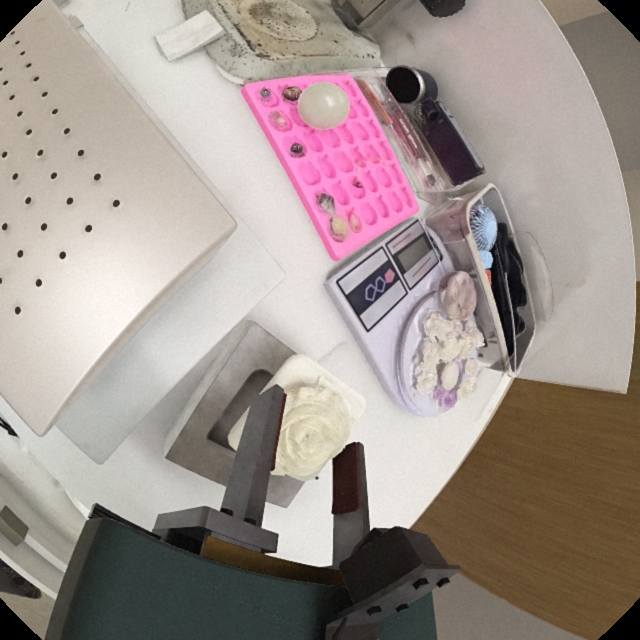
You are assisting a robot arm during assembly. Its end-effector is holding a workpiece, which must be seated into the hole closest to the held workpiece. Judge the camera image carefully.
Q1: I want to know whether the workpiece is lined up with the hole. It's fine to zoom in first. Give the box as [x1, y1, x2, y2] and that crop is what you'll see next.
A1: [130, 230, 440, 540]
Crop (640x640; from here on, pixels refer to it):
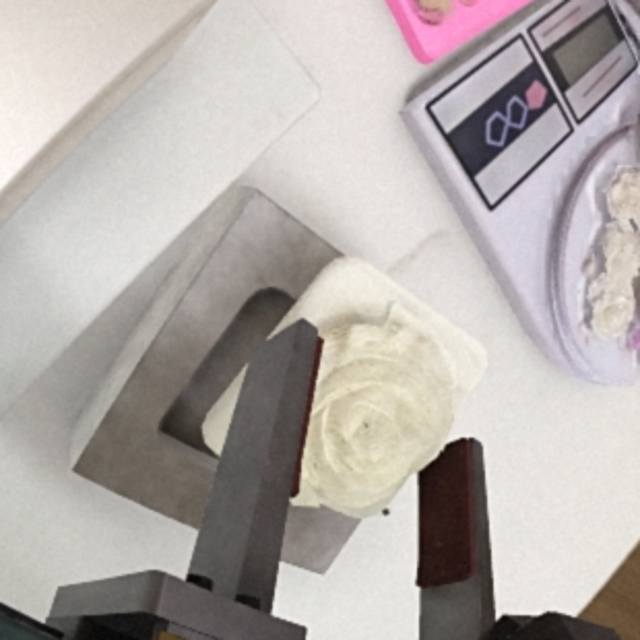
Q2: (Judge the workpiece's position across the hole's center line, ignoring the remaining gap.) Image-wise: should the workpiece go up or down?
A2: Down
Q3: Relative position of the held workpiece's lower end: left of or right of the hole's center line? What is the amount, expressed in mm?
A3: Right, 5.0 mm
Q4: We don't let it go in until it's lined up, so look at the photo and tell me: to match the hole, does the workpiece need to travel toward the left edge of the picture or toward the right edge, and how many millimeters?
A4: Toward the left edge, 5.0 mm
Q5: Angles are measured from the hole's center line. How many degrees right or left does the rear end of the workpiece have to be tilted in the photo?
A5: 4° right.
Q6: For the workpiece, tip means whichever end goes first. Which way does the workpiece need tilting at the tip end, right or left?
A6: Left
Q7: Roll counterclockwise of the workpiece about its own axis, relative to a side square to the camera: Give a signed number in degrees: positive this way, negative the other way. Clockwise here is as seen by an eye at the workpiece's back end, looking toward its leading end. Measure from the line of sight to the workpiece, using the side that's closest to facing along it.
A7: +13
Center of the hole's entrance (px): (280, 401)
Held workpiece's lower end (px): (352, 394)
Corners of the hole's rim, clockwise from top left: (258, 270), (398, 363), (302, 511), (148, 438)
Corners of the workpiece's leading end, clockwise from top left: (336, 233), (491, 351), (368, 521), (189, 435)
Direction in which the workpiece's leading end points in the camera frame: [-0.43, -0.09, 0.90]
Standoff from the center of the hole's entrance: 46.6 mm
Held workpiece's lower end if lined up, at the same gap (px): (337, 459)
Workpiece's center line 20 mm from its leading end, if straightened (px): (389, 421)
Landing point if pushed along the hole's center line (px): (292, 347)
